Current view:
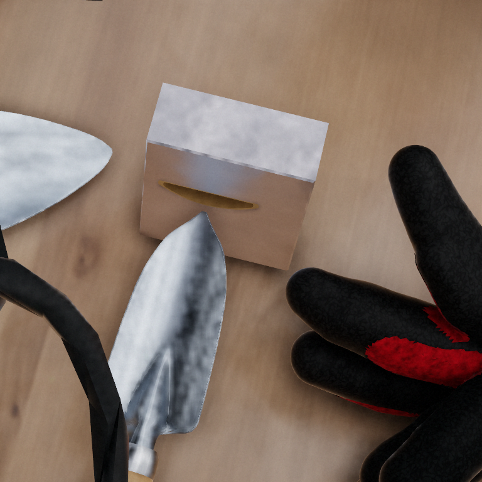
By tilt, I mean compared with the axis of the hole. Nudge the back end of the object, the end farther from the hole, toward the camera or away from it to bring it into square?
Toward the camera
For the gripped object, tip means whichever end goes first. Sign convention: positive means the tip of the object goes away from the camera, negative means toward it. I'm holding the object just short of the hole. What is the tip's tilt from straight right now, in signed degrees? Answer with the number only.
-7
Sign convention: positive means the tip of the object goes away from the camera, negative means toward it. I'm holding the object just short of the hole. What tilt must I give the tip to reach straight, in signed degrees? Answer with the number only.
7
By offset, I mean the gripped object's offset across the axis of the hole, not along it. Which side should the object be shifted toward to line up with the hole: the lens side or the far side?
the lens side
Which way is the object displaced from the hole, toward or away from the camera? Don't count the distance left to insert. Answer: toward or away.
away
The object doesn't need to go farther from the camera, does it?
No, it doesn't.
